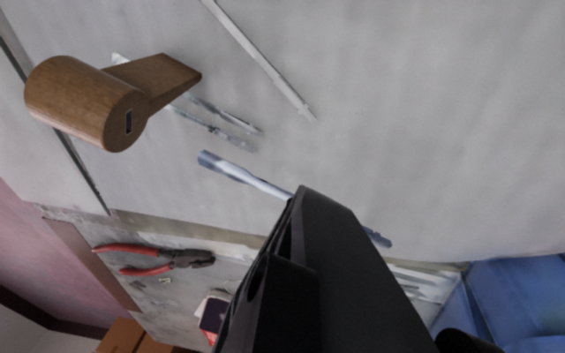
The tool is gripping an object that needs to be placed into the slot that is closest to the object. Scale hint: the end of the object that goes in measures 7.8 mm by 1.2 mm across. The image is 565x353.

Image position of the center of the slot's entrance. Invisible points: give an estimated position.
[129, 122]
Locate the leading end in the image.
[198, 155]
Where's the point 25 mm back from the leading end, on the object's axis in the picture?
[254, 182]
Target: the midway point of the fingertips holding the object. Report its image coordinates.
[301, 201]
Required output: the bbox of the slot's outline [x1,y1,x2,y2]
[126, 110, 131, 133]
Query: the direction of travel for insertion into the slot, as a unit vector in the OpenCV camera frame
[-0.89, -0.43, -0.15]
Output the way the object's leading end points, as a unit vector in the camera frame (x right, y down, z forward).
[-0.89, -0.42, -0.16]
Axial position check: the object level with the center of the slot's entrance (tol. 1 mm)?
No
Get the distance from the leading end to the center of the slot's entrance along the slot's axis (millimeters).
25.5 mm
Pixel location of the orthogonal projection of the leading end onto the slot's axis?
[195, 154]
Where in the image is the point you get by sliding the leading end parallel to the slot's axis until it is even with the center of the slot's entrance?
[135, 126]
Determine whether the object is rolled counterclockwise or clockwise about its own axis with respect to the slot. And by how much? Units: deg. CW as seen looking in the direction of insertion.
Clockwise, 2.6 degrees
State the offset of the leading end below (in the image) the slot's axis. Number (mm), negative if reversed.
0.3
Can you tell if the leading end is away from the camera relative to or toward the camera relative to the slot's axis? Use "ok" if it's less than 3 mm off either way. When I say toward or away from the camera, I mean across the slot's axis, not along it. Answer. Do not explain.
Away
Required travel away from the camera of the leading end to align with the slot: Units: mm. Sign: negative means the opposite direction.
-5.4
